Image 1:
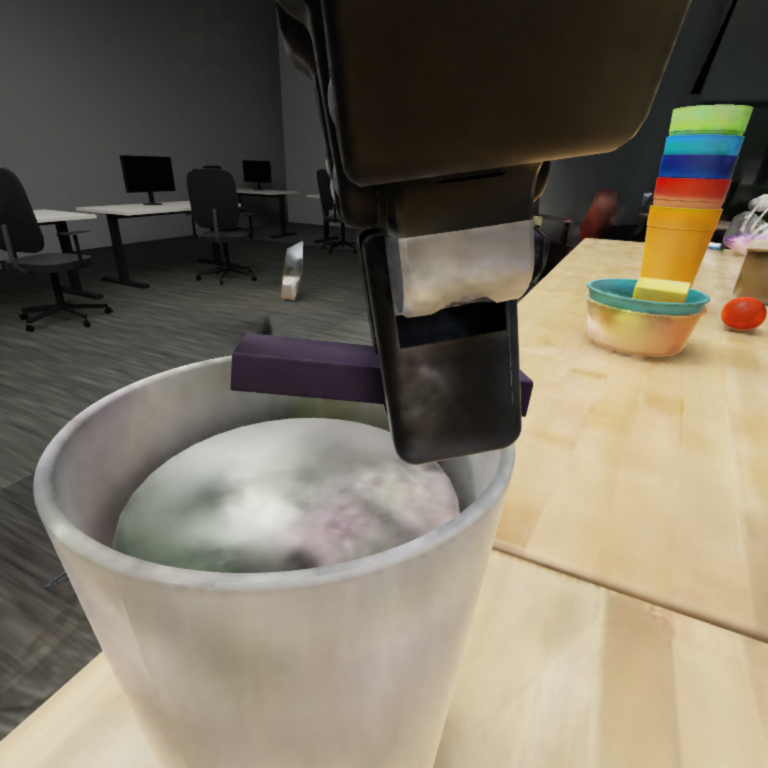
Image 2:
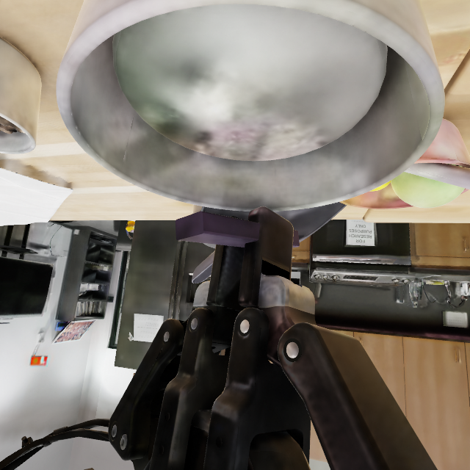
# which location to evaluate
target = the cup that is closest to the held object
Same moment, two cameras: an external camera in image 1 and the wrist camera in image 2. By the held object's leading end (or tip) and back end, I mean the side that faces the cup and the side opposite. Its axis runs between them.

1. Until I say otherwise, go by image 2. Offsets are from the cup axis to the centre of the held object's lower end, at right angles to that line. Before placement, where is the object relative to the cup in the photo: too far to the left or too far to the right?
It's too far to the right.
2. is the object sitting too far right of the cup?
yes
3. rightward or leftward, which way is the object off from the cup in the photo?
rightward
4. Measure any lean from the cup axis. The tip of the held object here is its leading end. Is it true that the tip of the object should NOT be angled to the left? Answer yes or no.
yes
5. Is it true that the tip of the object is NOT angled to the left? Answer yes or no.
no
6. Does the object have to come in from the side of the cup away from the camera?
Yes
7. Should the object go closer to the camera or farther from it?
Closer
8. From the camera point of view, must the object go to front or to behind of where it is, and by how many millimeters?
To front, 25 mm
